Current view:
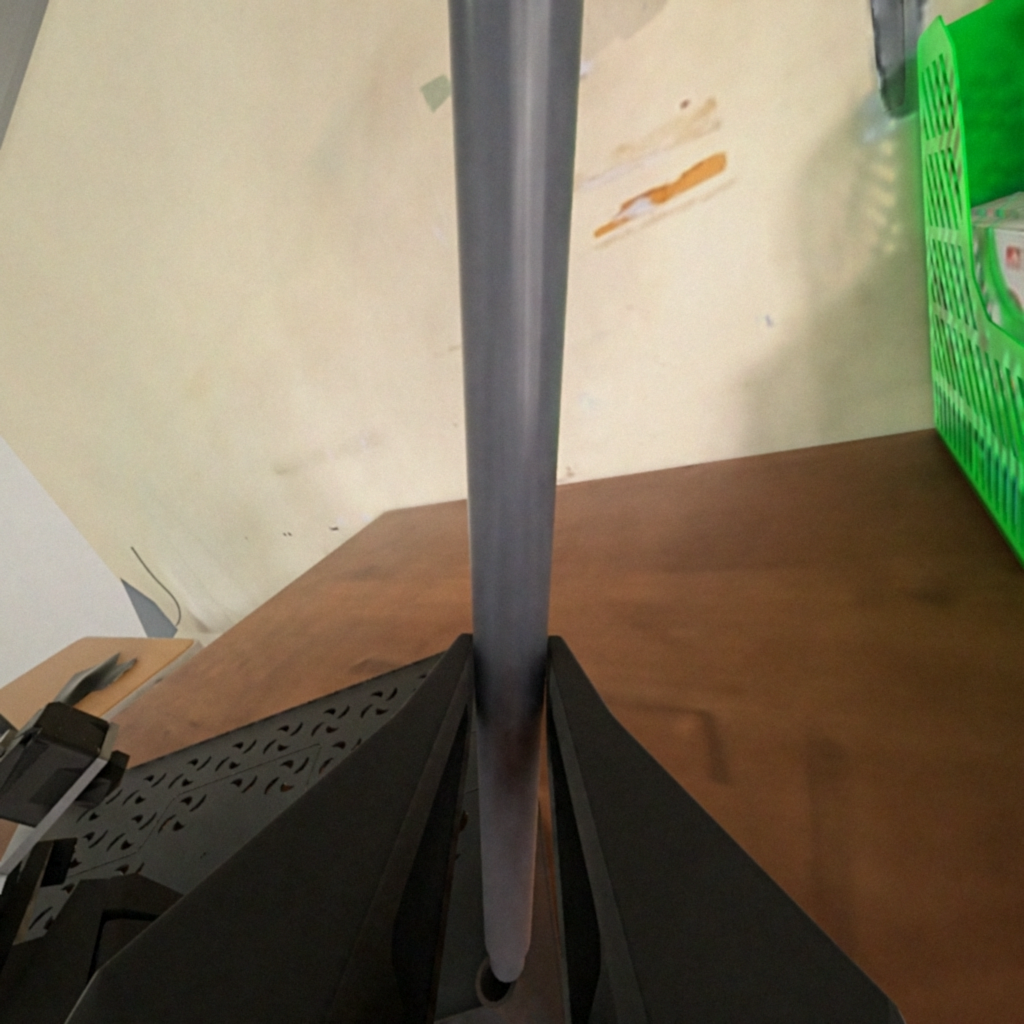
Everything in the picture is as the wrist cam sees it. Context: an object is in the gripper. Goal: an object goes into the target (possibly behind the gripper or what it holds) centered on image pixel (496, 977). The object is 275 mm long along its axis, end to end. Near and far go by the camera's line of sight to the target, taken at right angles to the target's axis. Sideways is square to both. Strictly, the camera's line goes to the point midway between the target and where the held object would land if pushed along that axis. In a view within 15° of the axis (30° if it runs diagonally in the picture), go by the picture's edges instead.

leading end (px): (507, 959)
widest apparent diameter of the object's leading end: 44 px
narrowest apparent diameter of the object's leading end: 34 px
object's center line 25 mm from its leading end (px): (507, 927)
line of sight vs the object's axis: 19°
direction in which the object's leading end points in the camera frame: [-0.01, 0.89, 0.47]
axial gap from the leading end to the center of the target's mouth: 0.53 cm
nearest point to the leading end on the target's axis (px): (490, 970)
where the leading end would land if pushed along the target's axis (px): (512, 966)

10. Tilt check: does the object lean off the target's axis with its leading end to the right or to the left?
left

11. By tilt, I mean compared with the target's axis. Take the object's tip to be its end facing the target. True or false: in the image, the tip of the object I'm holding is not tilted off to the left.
False

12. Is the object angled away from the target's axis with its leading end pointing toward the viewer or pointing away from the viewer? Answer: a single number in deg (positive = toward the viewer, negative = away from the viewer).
-19
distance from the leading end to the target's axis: 0.68 cm
